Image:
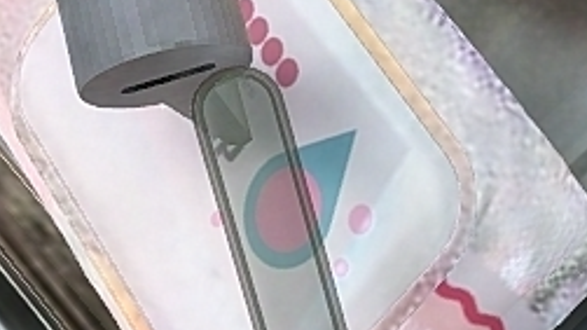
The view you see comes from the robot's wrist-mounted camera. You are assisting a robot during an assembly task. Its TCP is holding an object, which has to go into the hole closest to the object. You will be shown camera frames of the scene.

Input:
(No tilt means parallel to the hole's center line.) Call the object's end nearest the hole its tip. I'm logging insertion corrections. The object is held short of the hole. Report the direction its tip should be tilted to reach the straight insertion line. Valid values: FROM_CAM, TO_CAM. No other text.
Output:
FROM_CAM

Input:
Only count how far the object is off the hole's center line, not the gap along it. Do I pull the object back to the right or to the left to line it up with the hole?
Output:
left
